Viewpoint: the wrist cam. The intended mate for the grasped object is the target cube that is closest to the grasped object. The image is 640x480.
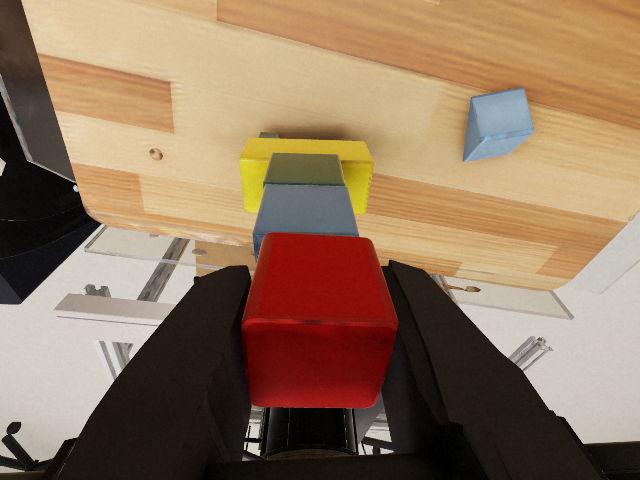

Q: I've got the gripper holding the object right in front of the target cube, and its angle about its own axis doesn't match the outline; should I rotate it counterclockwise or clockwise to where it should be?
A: Rotate it 3° counterclockwise.

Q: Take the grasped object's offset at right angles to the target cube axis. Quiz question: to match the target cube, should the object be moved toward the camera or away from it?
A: Away from it

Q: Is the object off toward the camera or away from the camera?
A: toward the camera

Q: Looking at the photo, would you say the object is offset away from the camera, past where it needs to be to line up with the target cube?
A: No

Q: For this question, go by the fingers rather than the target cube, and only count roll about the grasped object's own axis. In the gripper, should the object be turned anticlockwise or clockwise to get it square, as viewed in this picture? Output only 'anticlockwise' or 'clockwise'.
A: anticlockwise

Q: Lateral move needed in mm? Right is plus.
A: -2.8 mm

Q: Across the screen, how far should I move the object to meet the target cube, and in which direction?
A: 2.8 mm to the left

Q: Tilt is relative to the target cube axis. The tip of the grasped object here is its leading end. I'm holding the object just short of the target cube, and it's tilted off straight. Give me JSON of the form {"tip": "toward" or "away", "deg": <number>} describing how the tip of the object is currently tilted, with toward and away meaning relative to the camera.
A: {"tip": "away", "deg": 4}

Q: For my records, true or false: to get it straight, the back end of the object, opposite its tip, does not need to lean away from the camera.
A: False

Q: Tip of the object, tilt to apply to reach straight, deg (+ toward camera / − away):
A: 4°
